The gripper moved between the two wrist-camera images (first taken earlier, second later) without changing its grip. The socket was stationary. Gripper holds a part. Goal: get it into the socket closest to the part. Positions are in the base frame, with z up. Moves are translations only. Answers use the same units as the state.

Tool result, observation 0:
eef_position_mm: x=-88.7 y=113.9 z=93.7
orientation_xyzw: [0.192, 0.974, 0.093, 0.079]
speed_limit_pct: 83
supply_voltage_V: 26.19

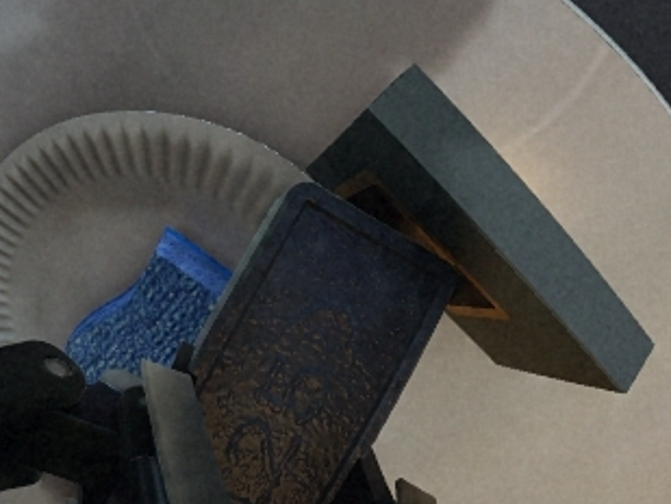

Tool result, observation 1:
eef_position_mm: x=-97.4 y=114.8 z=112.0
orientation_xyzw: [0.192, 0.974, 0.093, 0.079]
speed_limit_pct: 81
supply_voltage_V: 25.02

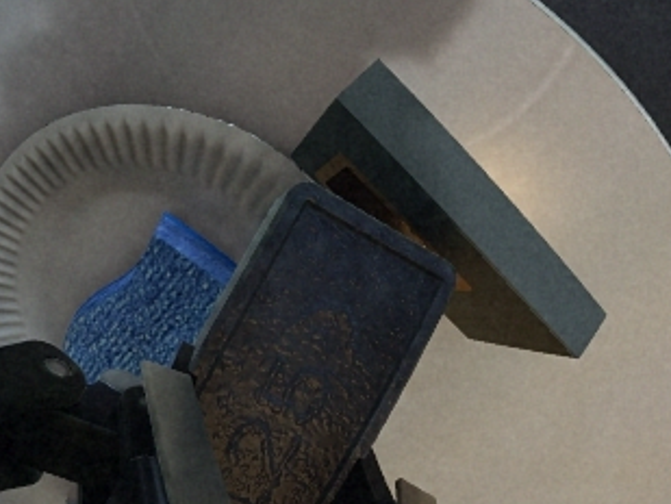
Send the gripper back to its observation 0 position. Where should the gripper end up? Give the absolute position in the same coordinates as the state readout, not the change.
x=-88.7 y=113.9 z=93.7
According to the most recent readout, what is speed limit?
81%
